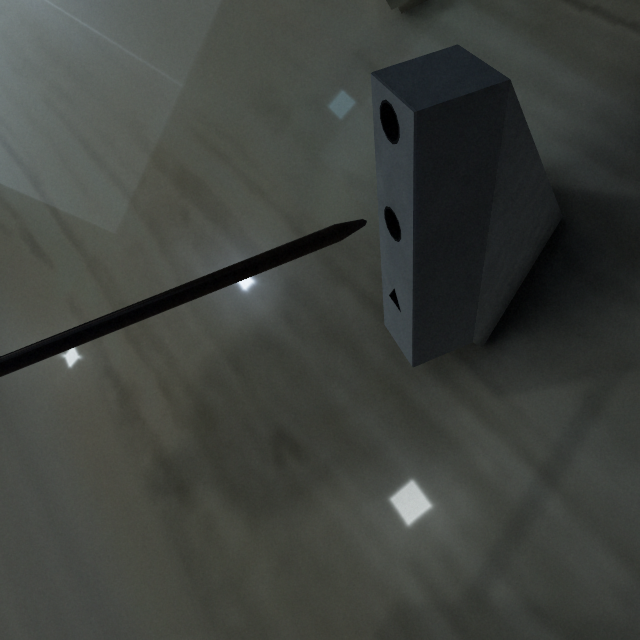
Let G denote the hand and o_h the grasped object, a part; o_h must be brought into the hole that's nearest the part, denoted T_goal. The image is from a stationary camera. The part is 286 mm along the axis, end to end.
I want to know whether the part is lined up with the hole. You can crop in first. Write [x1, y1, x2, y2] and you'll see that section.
[270, 110, 470, 310]
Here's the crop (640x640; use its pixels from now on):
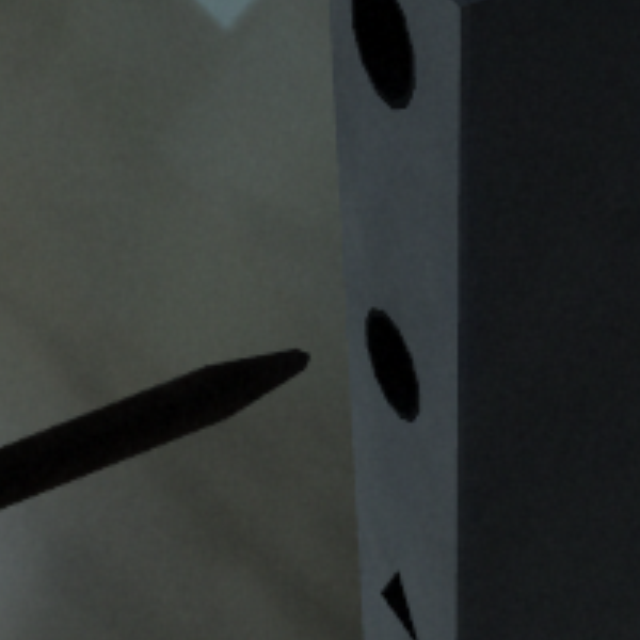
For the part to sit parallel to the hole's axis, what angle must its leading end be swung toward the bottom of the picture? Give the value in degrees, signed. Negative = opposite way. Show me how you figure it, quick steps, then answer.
Leading end at (311, 354)
20 mm back along its center line: (100, 438)
If it were straight, that would be at (100, 432)
The difference has a component of 5.5 px toward the bottom of the picture
At about 11.72 px/mm, that's 5.5 / 11.72 = 0.5 mm
Its back end leans asin(0.5 / 20) = 1° that way, so its leading end points toward the top of the picture
Answer: 1
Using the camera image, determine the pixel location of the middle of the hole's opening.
(392, 365)
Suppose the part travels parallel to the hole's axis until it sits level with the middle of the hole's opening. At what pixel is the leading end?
(377, 330)
